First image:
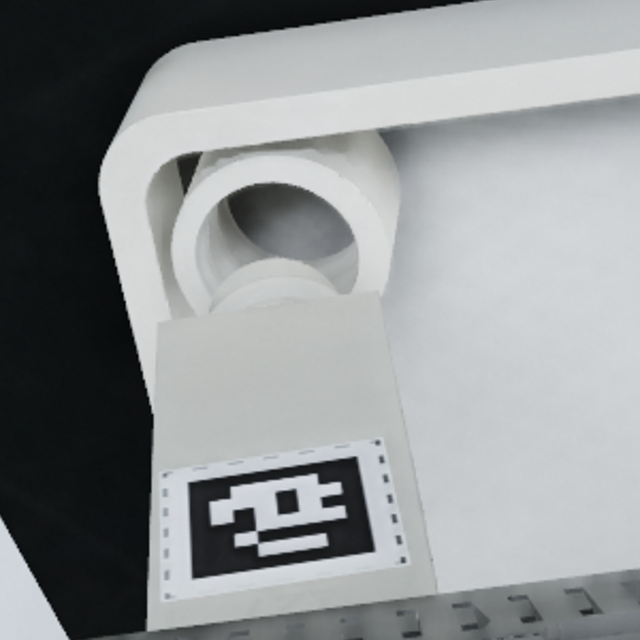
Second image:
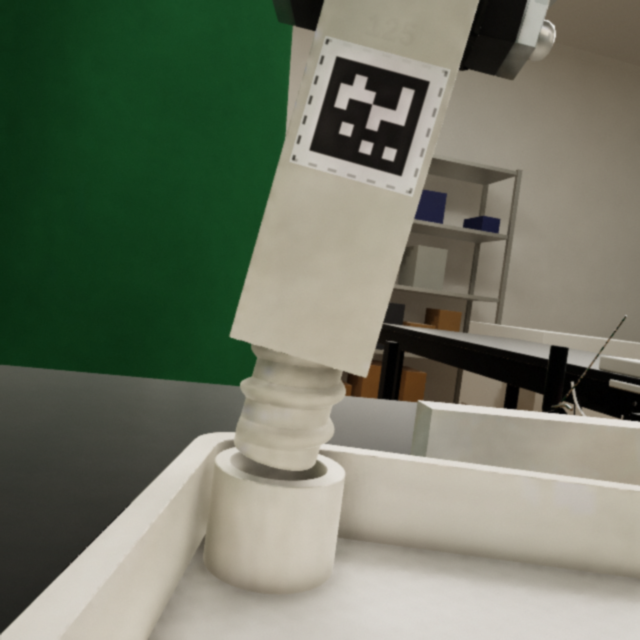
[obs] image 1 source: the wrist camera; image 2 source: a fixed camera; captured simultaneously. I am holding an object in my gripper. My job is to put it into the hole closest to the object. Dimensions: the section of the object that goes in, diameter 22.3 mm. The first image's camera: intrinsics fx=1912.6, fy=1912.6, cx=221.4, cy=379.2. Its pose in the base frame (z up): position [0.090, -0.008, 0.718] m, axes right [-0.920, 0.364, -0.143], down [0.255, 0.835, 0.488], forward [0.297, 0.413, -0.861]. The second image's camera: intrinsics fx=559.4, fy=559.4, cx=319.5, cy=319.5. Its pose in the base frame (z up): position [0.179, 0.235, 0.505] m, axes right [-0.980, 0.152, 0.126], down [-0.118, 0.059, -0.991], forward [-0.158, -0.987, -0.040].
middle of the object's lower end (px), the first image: (275, 316)
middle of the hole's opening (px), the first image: (276, 257)
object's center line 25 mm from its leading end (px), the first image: (282, 399)
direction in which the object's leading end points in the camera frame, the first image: [-0.01, -0.48, 0.88]
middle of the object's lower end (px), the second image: (273, 454)
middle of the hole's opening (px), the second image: (279, 463)
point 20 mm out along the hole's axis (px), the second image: (288, 384)
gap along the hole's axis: 4.3 mm
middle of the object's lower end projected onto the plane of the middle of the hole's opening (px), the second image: (271, 472)
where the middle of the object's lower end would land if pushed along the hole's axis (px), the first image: (278, 303)
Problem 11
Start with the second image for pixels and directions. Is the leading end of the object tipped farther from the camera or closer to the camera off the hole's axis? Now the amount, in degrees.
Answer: 2° farther
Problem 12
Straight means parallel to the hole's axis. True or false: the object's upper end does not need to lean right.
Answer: true
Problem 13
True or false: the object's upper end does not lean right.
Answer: false
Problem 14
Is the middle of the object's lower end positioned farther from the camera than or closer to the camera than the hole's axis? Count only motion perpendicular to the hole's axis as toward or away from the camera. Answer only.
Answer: closer
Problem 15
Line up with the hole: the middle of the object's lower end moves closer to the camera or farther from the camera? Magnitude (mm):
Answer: 7.5 mm farther
